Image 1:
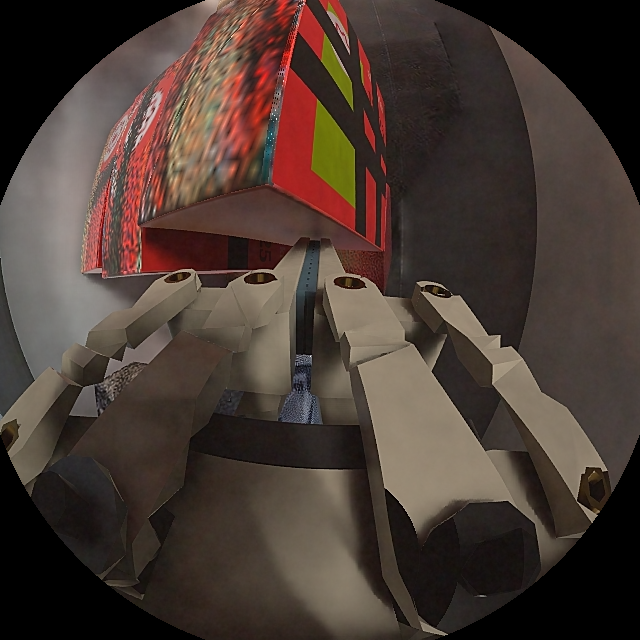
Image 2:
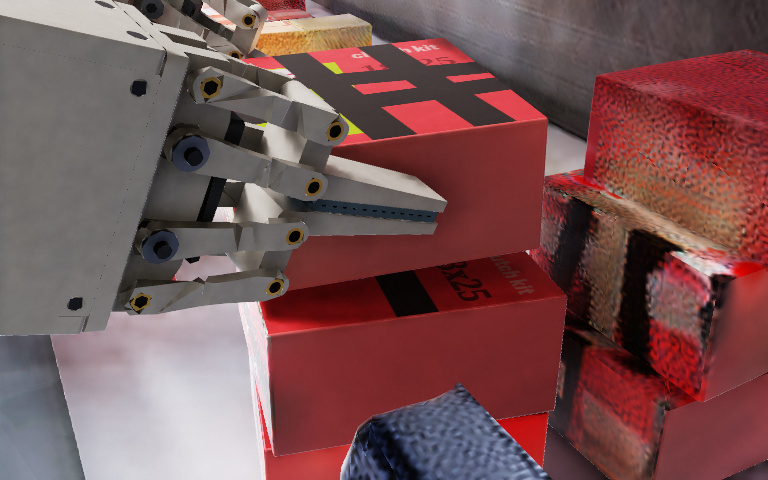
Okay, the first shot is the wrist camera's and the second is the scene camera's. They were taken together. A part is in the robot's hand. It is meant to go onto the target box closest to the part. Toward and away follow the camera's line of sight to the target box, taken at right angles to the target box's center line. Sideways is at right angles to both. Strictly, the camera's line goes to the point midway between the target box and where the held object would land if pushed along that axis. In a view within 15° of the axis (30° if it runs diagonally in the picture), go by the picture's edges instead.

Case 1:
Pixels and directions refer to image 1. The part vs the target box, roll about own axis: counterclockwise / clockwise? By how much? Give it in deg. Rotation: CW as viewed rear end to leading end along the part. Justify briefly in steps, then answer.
Across its leading end, its midline runs from (249, 238) to (274, 69)
Matched to the target box, that would run from (248, 238) to (274, 70)
So it's rolled about 1° counterclockwise
Final answer: Counterclockwise, 1 deg

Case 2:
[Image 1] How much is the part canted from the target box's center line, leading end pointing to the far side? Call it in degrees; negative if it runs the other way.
3

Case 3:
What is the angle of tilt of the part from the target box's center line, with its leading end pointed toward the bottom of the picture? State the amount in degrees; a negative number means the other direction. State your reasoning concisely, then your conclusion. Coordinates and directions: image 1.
Leading end at (260, 137)
50 mm back along its center line: (351, 117)
If it were straight, that would be at (352, 117)
The difference has a component of 0.2 px toward the bottom of the picture
At about 1.97 px/mm, that's 0.2 / 1.97 = 0.1 mm
Its rear end leans asin(0.1 / 50) = 0° that way
Final answer: 0

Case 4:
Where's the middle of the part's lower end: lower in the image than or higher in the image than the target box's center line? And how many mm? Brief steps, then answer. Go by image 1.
Leading end at (260, 137), target box at (246, 170)
Gap along the axis ≈ 12.3 mm
Pushed straight on, it lands at (242, 143)
Its miss has a component of 26.7 px toward the top of the picture
Scale that way ≈ 1.62 px/mm
Offset = 26.7 / 1.62 = 16.5 mm
Final answer: Higher, 16.5 mm
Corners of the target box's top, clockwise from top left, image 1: (192, 46), (298, 136), (292, 271), (138, 274)
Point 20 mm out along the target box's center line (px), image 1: (276, 162)
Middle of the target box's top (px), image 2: (383, 248)
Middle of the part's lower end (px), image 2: (360, 209)
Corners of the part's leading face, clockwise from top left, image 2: (211, 176), (444, 144), (540, 249), (244, 299)
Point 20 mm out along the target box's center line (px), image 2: (384, 205)
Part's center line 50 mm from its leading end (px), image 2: (355, 101)
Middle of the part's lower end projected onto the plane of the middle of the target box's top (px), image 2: (360, 234)

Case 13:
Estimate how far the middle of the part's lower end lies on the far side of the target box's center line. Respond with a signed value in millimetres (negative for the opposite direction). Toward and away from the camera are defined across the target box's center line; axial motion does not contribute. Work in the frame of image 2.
13.6
